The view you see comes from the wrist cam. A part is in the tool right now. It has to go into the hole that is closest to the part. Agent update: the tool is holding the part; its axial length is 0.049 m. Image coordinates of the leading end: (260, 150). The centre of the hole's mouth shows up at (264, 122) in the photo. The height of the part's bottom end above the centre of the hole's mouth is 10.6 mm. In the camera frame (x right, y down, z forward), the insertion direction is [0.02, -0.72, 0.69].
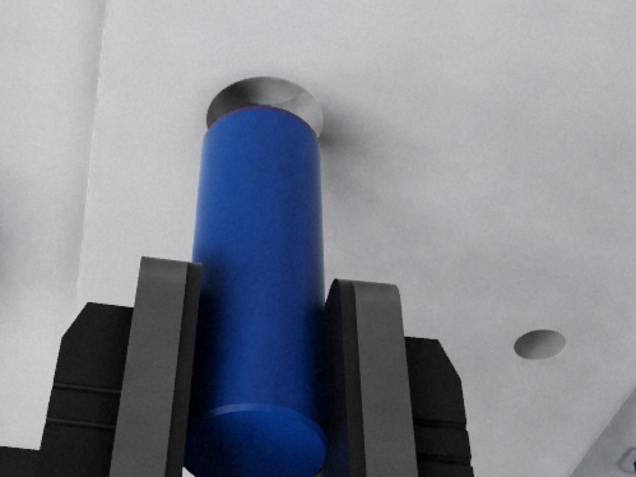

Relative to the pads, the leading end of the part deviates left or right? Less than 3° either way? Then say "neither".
neither
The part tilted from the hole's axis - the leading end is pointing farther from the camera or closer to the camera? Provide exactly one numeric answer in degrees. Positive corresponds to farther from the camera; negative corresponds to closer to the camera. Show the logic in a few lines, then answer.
If it were straight, the part would be seen about 43° from end-on
It's seen about 41° from end-on
Its rear end leans 43 - 41 = 2° closer to the camera, so its leading end points farther from the camera
=> 2
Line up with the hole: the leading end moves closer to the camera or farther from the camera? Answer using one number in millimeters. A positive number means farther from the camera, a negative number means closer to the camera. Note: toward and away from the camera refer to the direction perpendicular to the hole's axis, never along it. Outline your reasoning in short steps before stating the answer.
Leading end at (260, 150), hole at (264, 122)
Gap along the axis ≈ 10.6 mm
Pushed straight in, it lands at (261, 99)
Its miss has a component of 23.1 px closer to the camera
Scale that way ≈ 5.2 px/mm
Offset = 23.1 / 5.2 = 4.4 mm
=> 4.4
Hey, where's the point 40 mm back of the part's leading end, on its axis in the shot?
(254, 385)
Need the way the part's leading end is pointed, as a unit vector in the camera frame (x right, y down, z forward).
[0.02, -0.68, 0.73]
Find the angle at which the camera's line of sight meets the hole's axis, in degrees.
42°
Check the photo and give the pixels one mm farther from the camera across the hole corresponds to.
5.1
